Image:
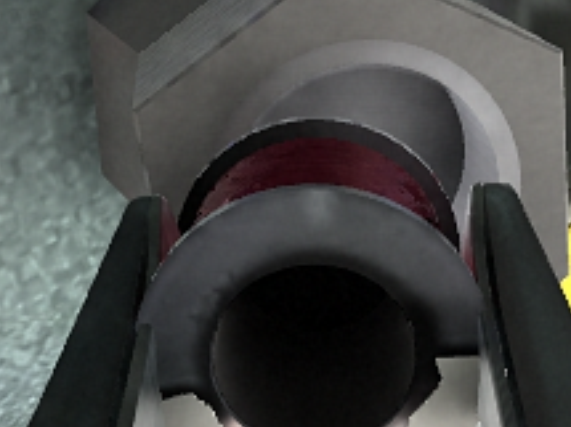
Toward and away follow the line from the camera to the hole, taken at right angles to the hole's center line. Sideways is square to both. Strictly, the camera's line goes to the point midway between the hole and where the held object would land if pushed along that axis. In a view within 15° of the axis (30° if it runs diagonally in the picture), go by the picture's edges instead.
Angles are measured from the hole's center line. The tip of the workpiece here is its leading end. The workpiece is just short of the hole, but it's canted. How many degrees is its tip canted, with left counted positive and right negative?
-7°

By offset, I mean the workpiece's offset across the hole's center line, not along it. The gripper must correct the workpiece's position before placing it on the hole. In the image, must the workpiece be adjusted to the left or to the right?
To the right

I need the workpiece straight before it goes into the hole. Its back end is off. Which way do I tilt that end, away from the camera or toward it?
Away from the camera.

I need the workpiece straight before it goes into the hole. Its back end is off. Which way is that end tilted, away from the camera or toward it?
Toward the camera.
